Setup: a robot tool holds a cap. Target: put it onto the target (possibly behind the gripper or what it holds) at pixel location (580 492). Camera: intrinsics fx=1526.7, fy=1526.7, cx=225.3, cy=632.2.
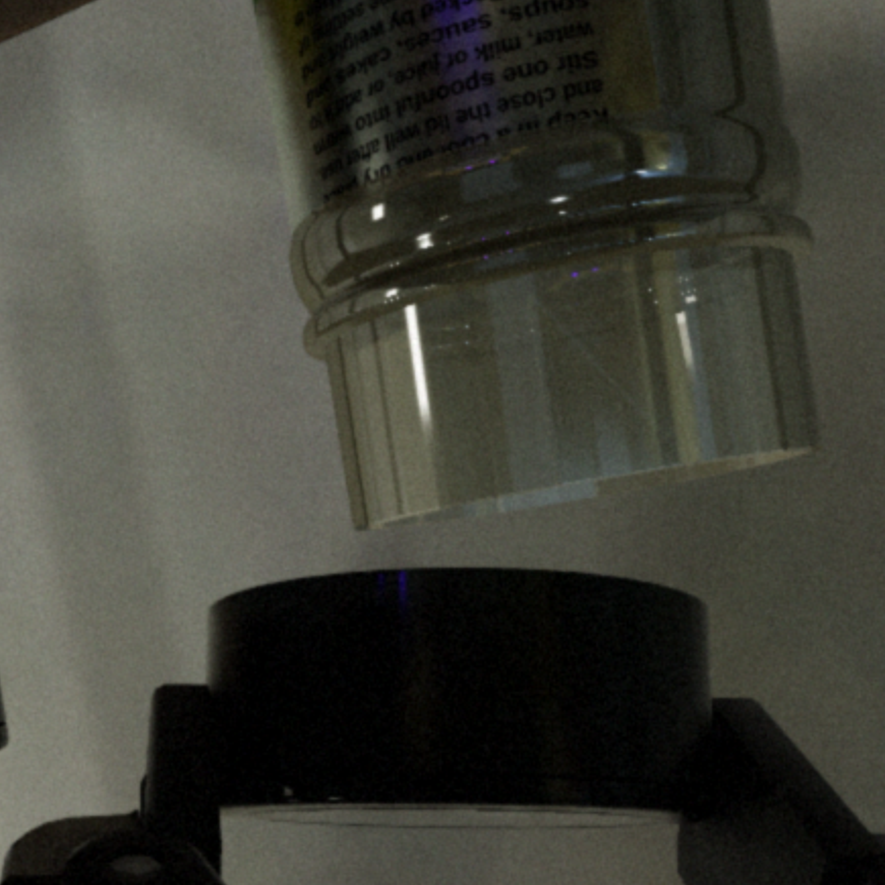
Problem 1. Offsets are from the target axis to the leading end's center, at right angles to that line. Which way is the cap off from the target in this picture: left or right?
left

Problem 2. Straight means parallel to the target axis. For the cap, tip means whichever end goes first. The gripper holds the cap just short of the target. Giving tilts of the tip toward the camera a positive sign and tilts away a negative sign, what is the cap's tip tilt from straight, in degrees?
-12°

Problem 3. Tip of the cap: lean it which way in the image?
Left

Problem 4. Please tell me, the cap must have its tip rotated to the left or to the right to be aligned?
To the left.
